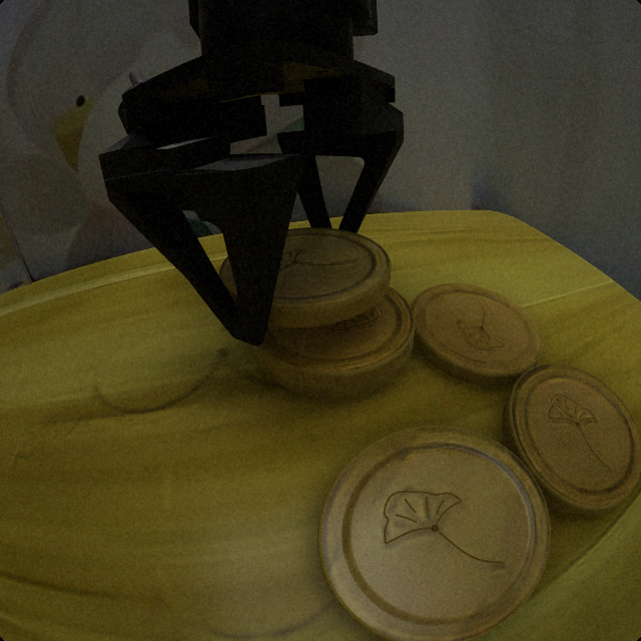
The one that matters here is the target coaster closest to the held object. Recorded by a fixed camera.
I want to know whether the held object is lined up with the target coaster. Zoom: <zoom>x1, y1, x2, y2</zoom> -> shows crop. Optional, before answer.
<zoom>140, 150, 520, 530</zoom>
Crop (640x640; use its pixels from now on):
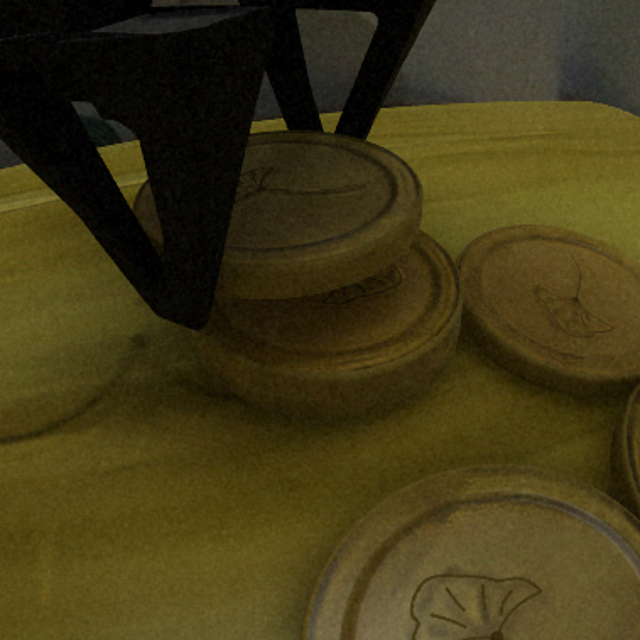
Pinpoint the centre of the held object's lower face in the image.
[278, 210]
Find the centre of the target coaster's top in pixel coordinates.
[323, 271]
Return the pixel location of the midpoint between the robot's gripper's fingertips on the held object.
[266, 236]
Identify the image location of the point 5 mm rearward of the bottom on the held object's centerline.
[277, 195]
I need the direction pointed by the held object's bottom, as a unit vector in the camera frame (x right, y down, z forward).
[0.04, 0.78, 0.62]
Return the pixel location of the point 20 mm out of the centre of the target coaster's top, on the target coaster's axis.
[323, 209]
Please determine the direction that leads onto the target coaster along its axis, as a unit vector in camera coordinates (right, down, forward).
[0.02, 0.79, 0.62]
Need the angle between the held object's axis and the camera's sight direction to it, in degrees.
60.2°
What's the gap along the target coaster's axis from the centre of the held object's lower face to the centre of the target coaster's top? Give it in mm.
15 mm
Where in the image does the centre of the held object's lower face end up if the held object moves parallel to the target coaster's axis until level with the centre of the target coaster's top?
[280, 254]
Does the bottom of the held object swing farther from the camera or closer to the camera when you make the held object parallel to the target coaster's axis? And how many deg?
Closer, 0.3°
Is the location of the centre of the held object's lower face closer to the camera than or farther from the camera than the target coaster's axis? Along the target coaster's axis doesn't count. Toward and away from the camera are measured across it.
Farther
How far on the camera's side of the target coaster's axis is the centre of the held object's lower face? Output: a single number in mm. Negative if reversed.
-9
